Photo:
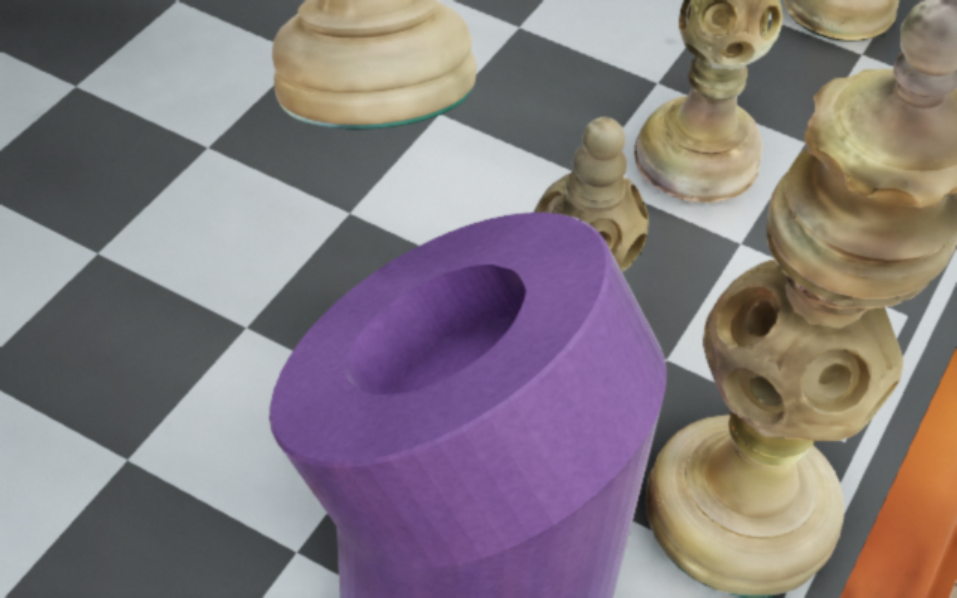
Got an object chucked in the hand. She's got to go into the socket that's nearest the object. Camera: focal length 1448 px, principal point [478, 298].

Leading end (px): [377, 92]
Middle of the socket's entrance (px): [433, 327]
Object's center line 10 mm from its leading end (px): [369, 26]
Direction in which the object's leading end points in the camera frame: [0.08, 0.87, 0.49]
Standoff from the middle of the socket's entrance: 36.9 mm
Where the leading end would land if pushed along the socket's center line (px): [490, 287]
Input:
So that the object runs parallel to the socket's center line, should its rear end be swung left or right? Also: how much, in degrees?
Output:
22 deg left
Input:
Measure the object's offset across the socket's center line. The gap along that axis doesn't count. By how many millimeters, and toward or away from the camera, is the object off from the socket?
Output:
2.0 mm away from the camera.
